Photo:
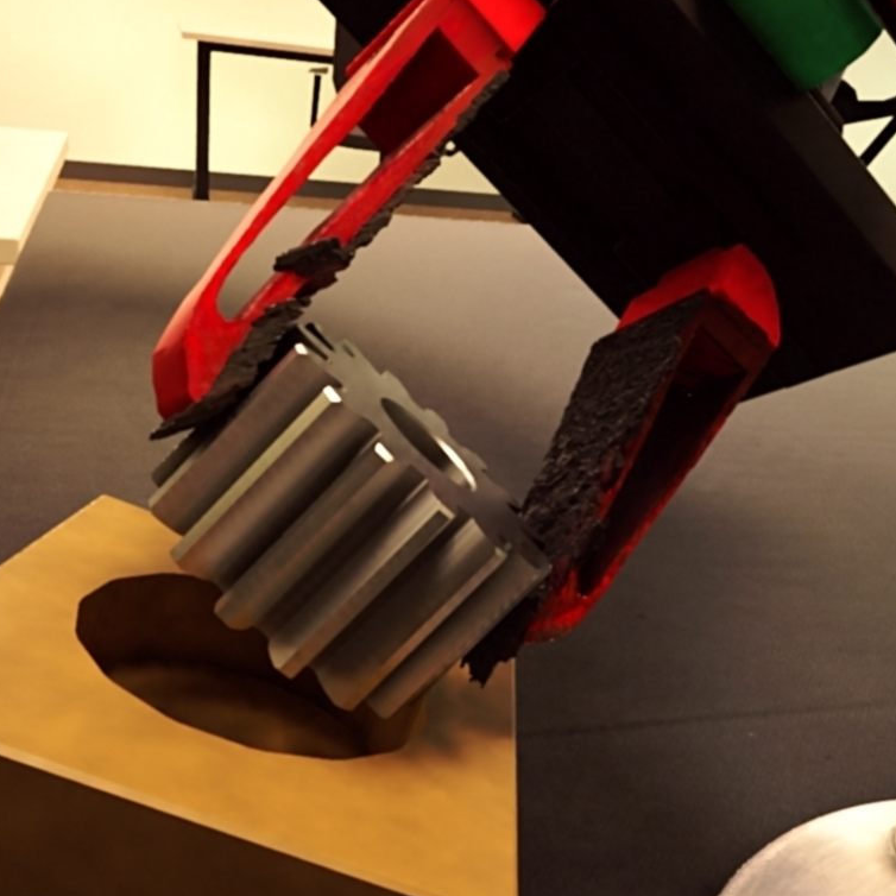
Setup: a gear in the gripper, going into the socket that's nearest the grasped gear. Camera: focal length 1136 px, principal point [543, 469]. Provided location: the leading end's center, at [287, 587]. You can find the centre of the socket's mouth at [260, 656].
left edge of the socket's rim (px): [82, 597]
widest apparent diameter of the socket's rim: 367 px
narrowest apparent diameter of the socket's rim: 155 px
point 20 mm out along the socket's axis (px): [315, 510]
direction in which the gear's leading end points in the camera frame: [-0.70, 0.70, 0.12]
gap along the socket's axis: 8.8 mm
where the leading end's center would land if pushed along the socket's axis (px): [263, 650]

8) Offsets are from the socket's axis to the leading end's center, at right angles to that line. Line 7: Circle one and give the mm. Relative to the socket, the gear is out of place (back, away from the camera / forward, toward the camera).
Back, away from the camera, 2.2 mm

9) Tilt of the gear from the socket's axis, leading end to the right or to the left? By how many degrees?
23° left

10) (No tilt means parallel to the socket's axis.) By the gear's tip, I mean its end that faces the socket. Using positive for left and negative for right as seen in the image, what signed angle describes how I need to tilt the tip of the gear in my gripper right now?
-23°
